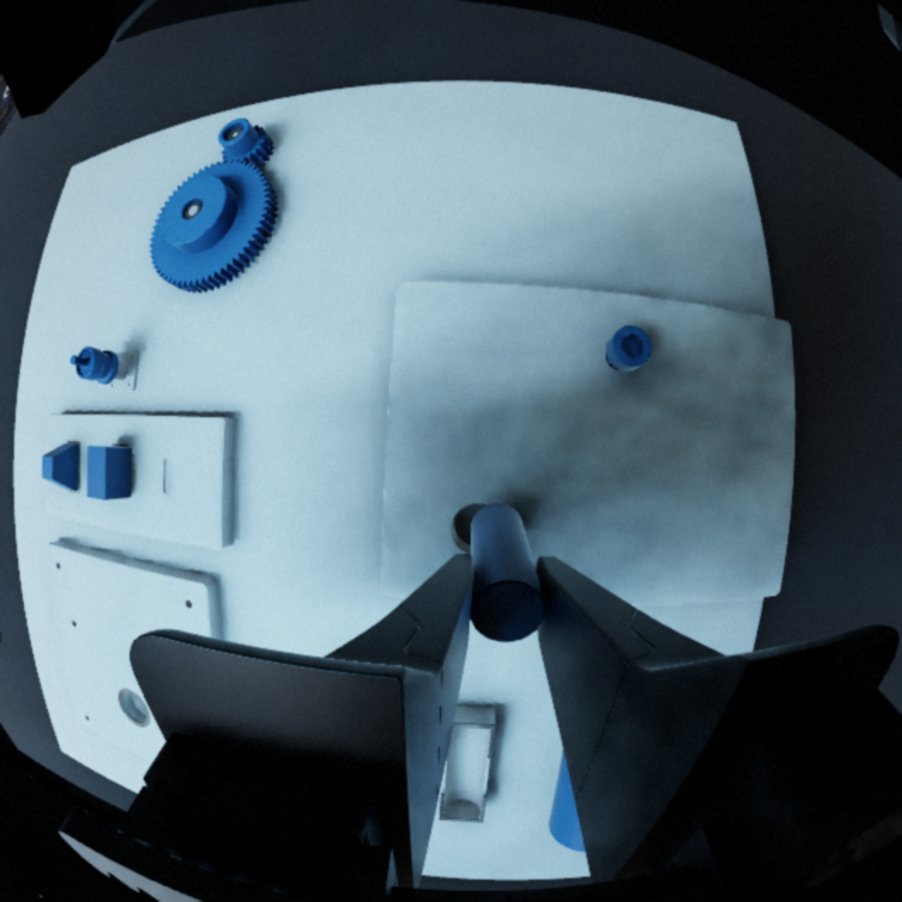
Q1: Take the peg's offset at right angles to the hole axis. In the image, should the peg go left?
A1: Yes
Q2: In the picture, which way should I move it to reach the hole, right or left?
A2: left
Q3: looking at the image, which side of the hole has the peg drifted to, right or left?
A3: right
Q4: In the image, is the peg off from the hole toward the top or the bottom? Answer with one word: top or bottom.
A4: top
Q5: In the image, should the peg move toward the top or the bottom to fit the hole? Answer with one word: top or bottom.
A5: bottom
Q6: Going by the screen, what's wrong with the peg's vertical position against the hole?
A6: It's high
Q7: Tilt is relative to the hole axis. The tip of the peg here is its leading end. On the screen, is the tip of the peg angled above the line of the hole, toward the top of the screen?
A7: Yes
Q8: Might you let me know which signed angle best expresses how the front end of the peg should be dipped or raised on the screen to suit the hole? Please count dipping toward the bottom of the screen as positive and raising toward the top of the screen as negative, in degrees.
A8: +12.8°
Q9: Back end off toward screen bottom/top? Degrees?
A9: Toward screen bottom, 12.8°
